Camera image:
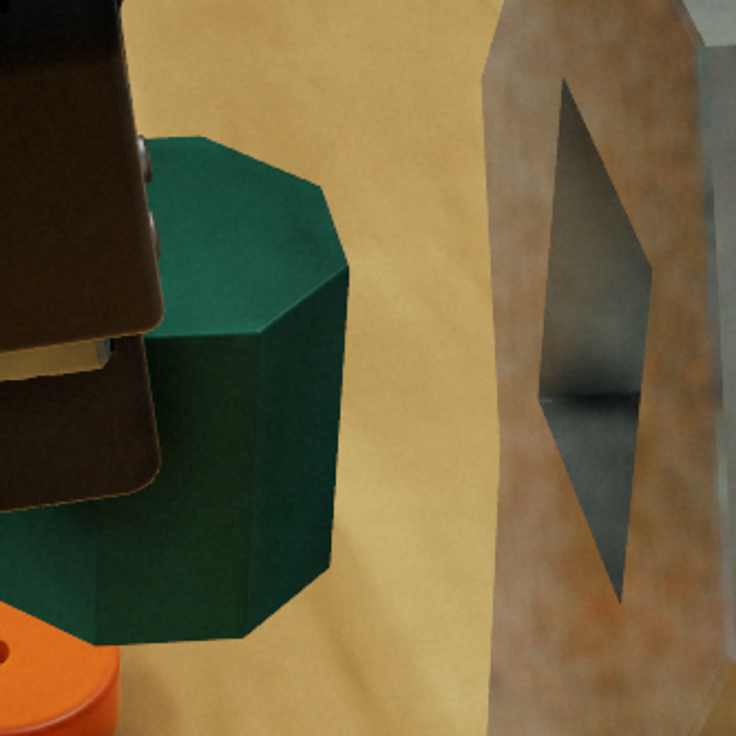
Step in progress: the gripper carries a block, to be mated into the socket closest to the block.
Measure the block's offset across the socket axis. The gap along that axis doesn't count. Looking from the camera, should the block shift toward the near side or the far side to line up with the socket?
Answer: Far side

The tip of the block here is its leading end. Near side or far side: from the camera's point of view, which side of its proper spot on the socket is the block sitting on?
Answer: Near side

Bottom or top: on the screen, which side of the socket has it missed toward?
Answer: bottom
